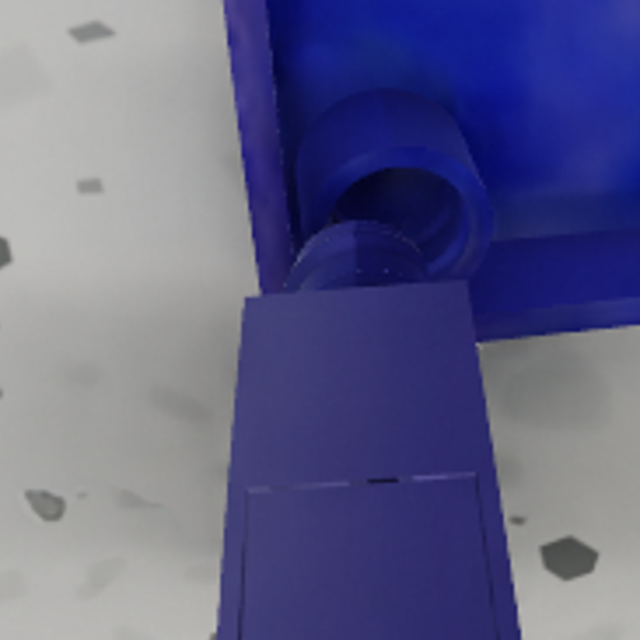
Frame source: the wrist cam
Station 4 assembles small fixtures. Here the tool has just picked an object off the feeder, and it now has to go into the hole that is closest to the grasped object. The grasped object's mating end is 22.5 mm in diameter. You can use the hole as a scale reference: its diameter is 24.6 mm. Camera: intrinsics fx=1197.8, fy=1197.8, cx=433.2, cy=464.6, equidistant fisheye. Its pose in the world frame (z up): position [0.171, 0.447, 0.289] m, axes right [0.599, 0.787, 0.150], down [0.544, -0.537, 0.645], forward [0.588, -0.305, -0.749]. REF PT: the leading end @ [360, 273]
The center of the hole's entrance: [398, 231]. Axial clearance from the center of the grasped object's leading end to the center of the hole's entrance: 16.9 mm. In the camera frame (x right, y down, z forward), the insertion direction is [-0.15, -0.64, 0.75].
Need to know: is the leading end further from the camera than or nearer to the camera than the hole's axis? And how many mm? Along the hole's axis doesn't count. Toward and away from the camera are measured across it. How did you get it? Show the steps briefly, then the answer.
Leading end at [360, 273], hole at [398, 231]
Gap along the axis ≈ 16.9 mm
Pushed straight in, it lands at [350, 221]
Its miss has a component of 20.6 px nearer to the camera
Scale that way ≈ 5.08 px/mm
Offset = 20.6 / 5.08 = 4.1 mm
Answer: nearer, 4.1 mm
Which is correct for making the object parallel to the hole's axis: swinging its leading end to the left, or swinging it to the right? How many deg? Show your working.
Leading end at [360, 273]
50 mm back along its center line: [368, 497]
If it were straight, that would be at [400, 481]
The difference has a component of 35.5 px to the left
At about 7.99 px/mm, that's 35.5 / 7.99 = 4.4 mm
Its rear end leans asin(4.4 / 50) = 5° that way, so its leading end points to the right
Answer: left, 5 degrees
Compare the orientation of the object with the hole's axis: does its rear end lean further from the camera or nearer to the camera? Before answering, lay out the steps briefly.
Leading end at [360, 273]
50 mm back along its center line: [368, 497]
If it were straight, that would be at [400, 481]
The difference has a component of 9.2 px further from the camera
At about 5.94 px/mm, that's 9.2 / 5.94 = 1.5 mm
Its rear end leans asin(1.5 / 50) = 2° that way, so its leading end points nearer to the camera
Answer: further
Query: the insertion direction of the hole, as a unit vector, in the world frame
[0.00, 0.00, -1.00]
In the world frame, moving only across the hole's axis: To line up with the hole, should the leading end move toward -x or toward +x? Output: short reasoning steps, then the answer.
Move to the right ≈ 7.7 mm, along [0.47, 0.89, 0.00]
Move further from the camera ≈ 4.1 mm, along [0.89, -0.47, 0.00]
x: 7.7 × 0.47 + 4.1 × 0.89 = 7.3 mm
Answer: +x
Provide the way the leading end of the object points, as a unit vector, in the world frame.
[0.01, 0.09, -1.00]
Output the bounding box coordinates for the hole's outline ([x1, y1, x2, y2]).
[325, 166, 471, 294]
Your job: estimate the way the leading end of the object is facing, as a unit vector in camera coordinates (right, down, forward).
[-0.07, -0.68, 0.73]
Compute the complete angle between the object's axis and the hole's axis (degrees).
5 degrees
